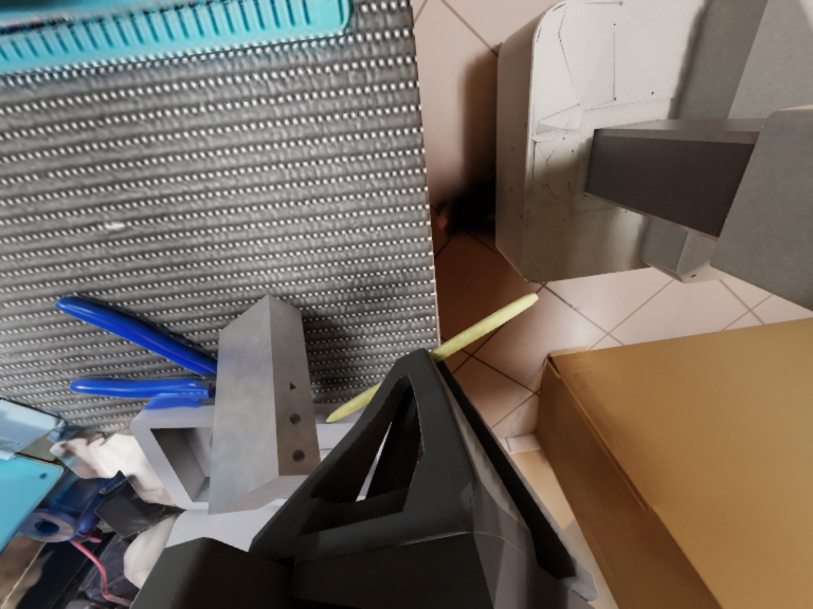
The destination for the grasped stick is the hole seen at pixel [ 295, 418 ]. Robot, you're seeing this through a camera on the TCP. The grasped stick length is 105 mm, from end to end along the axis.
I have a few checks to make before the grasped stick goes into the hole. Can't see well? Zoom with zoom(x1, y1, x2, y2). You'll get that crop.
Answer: zoom(280, 380, 390, 490)
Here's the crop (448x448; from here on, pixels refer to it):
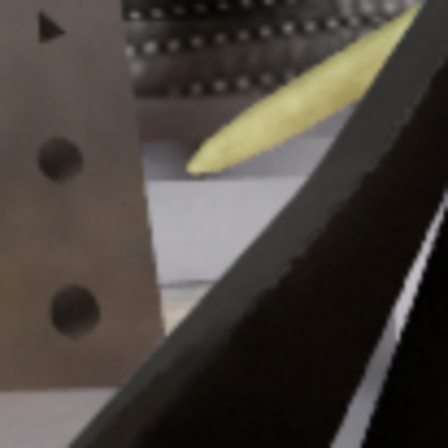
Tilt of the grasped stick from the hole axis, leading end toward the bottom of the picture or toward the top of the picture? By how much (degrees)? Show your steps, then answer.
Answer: Leading end at (192, 168)
20 mm back along its center line: (330, 86)
If it were straight, that would be at (330, 88)
The difference has a component of 1.9 px toward the top of the picture
At about 9.44 px/mm, that's 1.9 / 9.44 = 0.2 mm
Its rear end leans asin(0.2 / 20) = 1° that way, so its leading end points toward the bottom of the picture
Answer: 1 degree down
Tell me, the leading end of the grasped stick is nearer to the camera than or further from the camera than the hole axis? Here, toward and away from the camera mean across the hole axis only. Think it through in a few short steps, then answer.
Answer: Leading end at (192, 168), hole at (60, 160)
Gap along the axis ≈ 17.7 mm
Pushed straight in, it lands at (78, 234)
Its miss has a component of 17.9 px nearer to the camera
Scale that way ≈ 6.38 px/mm
Offset = 17.9 / 6.38 = 2.8 mm
Answer: Nearer
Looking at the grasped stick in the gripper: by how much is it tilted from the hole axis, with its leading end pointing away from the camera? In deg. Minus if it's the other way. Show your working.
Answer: If it were straight, the grasped stick would be seen about 53° from end-on
It's seen about 53° from end-on
Its rear end leans 53 - 53 = 0°
Answer: 0
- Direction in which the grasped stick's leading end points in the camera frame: [-0.80, 0.54, 0.25]
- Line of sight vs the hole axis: 49 degrees
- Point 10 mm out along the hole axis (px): (122, 123)
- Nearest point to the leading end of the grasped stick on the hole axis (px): (171, 93)
